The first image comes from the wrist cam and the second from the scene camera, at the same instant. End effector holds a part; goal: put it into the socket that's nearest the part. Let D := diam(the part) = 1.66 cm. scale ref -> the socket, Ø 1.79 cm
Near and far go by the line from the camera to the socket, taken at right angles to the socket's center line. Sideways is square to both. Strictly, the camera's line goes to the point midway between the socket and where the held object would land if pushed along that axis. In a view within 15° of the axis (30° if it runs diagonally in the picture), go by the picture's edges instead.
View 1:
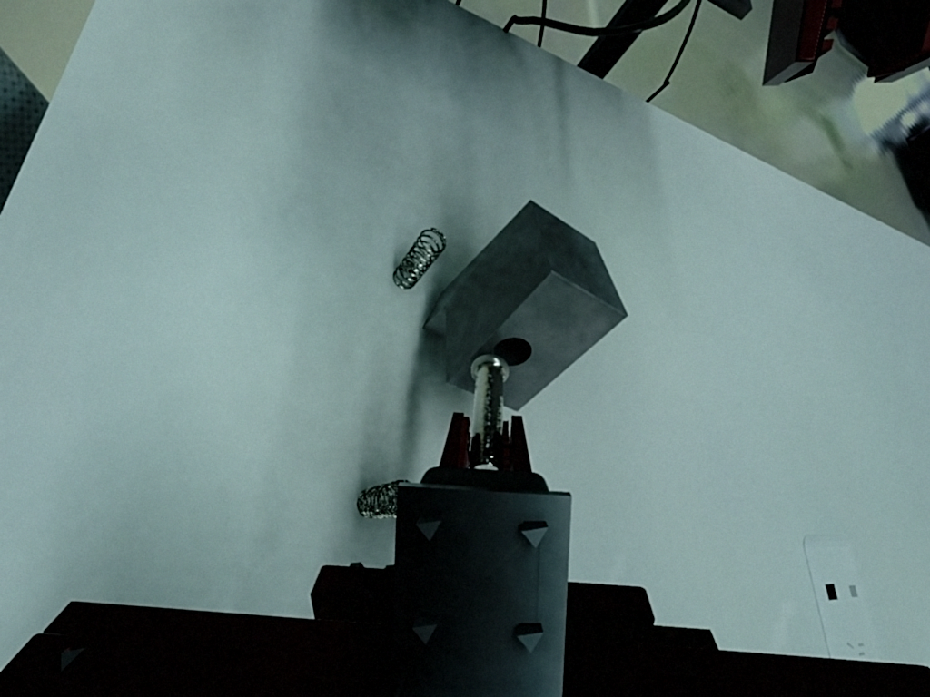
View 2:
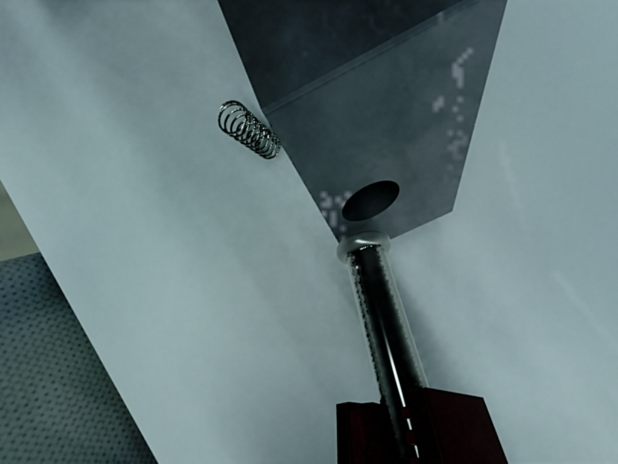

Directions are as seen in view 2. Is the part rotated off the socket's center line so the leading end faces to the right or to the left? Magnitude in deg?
Right, 9 degrees

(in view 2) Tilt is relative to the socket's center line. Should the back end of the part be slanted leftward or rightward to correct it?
It should be slanted rightward.

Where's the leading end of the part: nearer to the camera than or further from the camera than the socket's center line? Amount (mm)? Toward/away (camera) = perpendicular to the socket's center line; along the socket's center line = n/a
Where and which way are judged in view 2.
Further, 7 mm

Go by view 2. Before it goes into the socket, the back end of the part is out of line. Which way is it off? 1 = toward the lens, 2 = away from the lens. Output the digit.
1

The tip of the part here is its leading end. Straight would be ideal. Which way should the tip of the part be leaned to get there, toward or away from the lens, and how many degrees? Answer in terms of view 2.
Toward the lens, 4°
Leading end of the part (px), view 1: (490,368)
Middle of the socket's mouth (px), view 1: (511,352)
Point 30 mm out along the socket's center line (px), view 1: (520,403)
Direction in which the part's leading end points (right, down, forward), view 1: [0.07, -0.58, 0.81]
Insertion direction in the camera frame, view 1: [-0.04, -0.69, 0.72]
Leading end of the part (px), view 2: (362,244)
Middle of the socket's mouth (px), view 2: (370,202)
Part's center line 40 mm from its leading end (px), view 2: (403,391)
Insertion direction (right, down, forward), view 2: [-0.32, -0.81, 0.49]
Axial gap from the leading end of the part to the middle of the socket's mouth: 7 mm
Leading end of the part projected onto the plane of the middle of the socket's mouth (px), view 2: (352,224)
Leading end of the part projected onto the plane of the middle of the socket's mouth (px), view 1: (488,356)
